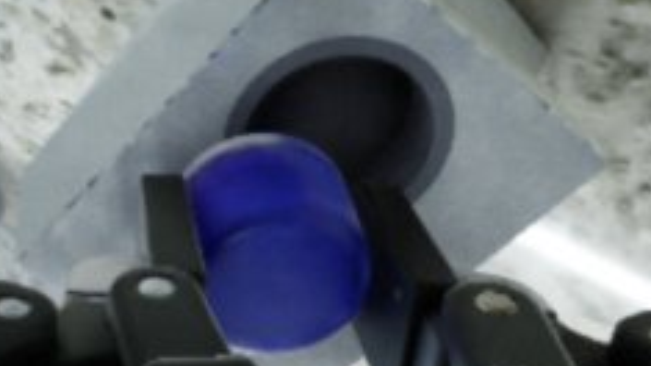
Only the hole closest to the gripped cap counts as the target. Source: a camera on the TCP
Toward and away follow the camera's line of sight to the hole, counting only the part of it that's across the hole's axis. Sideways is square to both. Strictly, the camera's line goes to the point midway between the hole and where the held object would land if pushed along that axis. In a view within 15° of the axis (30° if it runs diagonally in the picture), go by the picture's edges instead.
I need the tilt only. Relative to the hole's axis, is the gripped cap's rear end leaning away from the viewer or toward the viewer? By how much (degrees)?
Toward, 1°
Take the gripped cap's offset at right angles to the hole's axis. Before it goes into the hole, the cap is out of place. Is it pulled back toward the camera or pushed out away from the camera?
Pushed out
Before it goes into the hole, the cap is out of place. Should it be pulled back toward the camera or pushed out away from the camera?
Pulled back
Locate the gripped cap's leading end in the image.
x=257, y=210
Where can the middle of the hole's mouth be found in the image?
x=337, y=142
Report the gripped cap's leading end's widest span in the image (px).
179 px
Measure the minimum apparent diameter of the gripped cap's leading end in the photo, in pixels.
147 px
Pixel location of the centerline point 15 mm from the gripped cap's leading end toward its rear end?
x=269, y=259
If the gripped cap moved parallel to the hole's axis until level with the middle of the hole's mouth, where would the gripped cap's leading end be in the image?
x=254, y=199
